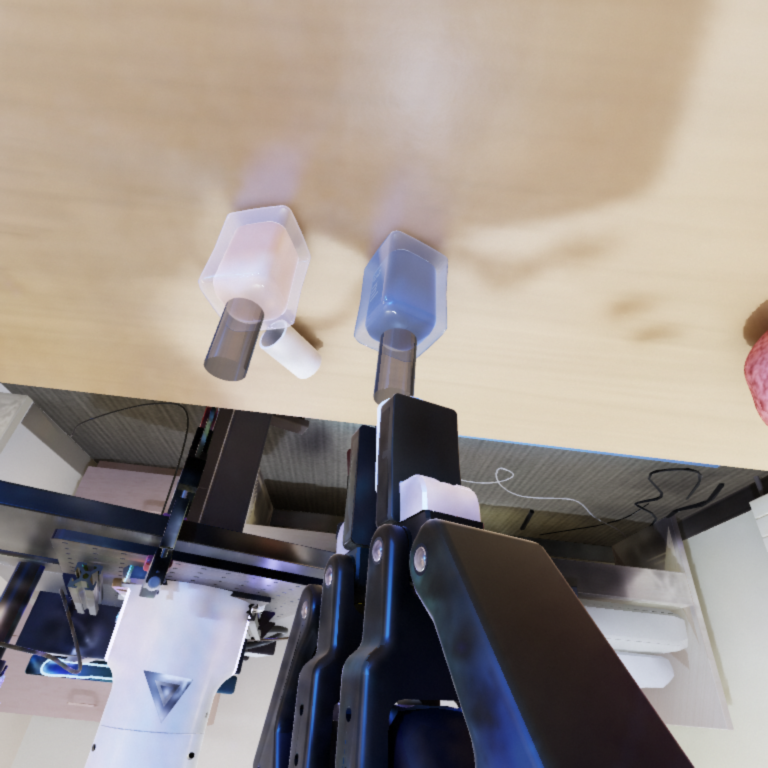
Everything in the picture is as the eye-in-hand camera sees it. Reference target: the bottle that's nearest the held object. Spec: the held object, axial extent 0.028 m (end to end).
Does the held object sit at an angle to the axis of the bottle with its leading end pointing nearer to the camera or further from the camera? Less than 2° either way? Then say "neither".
neither
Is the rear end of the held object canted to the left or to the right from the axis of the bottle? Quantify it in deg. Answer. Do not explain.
right, 3°
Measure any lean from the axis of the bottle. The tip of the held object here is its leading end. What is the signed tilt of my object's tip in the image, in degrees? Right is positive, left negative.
-3°
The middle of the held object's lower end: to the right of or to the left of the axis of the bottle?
right
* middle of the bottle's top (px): (393, 399)
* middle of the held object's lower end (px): (404, 410)
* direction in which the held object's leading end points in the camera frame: [0.03, -0.82, 0.57]
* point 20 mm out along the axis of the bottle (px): (388, 454)
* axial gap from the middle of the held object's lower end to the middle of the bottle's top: 0.004 m
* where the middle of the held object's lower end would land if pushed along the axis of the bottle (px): (404, 400)
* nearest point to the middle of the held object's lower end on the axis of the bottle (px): (392, 409)
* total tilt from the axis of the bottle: 3°
